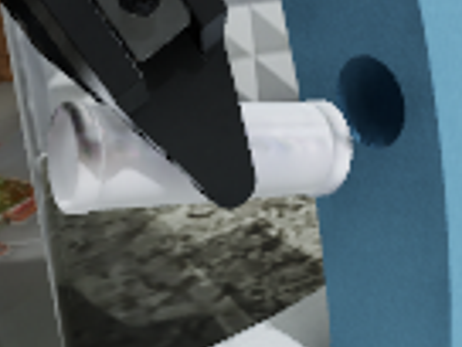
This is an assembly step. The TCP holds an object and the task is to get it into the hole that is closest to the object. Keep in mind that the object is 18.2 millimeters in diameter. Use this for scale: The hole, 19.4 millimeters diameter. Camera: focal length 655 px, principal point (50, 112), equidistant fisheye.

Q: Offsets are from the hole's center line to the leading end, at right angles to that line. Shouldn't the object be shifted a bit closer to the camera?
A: Yes
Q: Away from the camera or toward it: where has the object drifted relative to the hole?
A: Away from it
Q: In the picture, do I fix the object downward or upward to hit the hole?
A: Fix it upward in the picture.
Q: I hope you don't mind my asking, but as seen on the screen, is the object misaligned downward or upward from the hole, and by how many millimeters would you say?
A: Downward, 5.2 mm
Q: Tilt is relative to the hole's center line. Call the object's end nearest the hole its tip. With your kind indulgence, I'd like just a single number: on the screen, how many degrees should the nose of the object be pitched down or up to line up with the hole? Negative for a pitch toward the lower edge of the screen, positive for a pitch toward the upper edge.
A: +13.7°
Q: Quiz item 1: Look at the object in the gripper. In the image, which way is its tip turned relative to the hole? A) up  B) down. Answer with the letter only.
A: B
